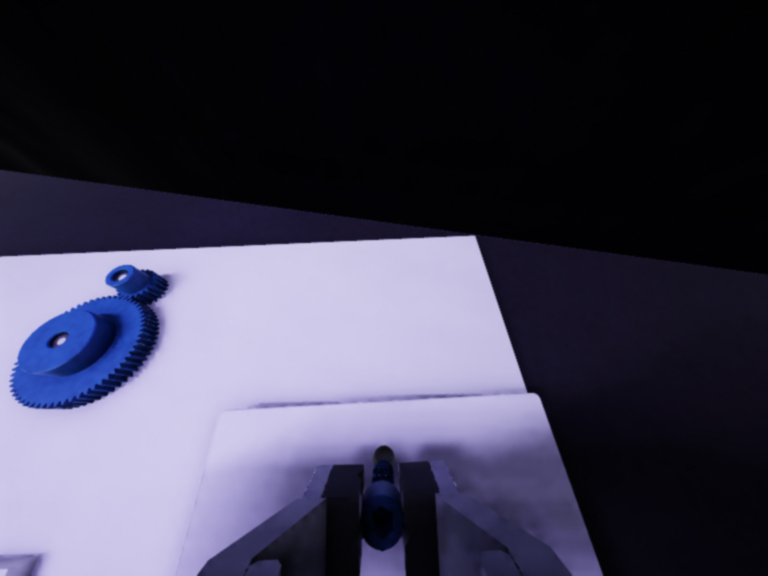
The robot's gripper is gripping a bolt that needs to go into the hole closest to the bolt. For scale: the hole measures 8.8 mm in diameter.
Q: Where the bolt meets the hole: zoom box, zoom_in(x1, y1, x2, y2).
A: zoom_in(330, 430, 440, 540)
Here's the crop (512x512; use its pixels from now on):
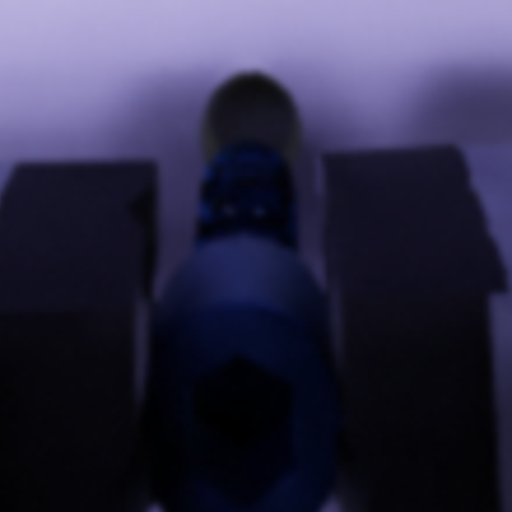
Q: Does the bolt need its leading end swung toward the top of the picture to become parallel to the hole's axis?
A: No
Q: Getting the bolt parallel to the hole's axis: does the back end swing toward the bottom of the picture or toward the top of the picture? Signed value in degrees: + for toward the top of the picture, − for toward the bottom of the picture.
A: 13.7
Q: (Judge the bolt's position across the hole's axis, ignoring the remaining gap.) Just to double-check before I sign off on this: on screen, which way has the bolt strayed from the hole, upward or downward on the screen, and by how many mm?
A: Downward, 3 mm
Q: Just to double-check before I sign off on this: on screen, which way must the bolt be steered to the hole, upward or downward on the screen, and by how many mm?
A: Upward, 3 mm
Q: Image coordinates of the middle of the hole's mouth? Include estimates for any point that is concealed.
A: (251, 132)
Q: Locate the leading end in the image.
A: (248, 192)
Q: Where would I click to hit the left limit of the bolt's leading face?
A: (200, 191)
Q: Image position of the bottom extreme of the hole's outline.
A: (251, 195)
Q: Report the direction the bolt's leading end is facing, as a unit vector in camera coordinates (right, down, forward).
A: [0.01, 0.28, 0.96]
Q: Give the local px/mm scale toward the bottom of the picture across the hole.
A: 13.7
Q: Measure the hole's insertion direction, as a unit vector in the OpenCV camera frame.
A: [0.01, 0.50, 0.87]
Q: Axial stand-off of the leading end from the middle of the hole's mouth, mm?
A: Unclear when looking along the axis: roughly 0 to 7 mm. A look from the side would help.
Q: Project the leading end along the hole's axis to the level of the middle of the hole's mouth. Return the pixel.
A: (249, 179)
